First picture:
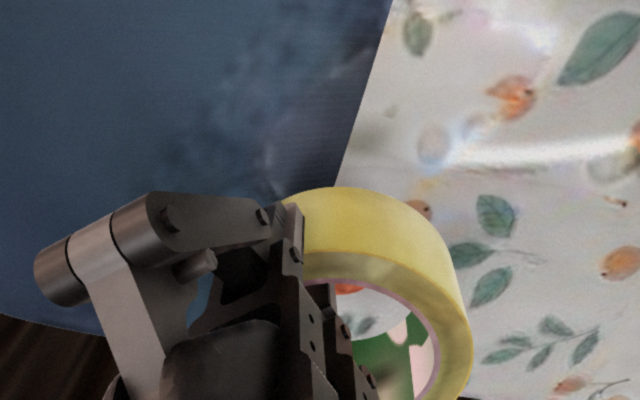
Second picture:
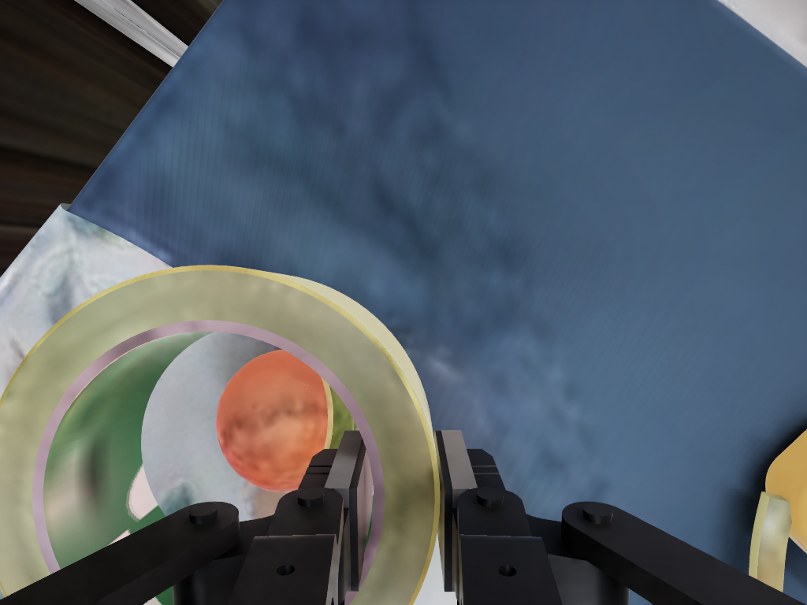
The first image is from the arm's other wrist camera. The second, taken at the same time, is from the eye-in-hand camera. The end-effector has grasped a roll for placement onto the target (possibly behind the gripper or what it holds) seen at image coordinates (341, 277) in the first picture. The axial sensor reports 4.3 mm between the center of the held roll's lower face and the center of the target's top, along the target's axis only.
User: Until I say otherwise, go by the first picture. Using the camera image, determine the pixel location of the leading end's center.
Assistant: (342, 283)

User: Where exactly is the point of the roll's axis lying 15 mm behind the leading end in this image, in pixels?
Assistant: (340, 304)

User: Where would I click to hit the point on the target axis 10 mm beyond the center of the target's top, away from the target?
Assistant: (342, 290)

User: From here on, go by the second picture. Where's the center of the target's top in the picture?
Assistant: (267, 439)

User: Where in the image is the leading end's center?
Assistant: (262, 443)

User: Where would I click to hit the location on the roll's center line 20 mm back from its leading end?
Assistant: (243, 462)

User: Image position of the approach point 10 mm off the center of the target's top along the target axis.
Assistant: (256, 449)

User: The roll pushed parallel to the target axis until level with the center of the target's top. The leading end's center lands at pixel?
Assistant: (266, 439)

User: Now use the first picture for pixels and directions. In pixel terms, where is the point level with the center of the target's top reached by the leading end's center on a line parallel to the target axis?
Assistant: (341, 277)

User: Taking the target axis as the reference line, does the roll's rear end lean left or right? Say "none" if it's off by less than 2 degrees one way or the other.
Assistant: Left

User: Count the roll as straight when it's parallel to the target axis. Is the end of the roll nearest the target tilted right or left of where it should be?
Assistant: right

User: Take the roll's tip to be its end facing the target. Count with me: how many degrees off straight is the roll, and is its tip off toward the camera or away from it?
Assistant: 2 degrees, away from the camera.
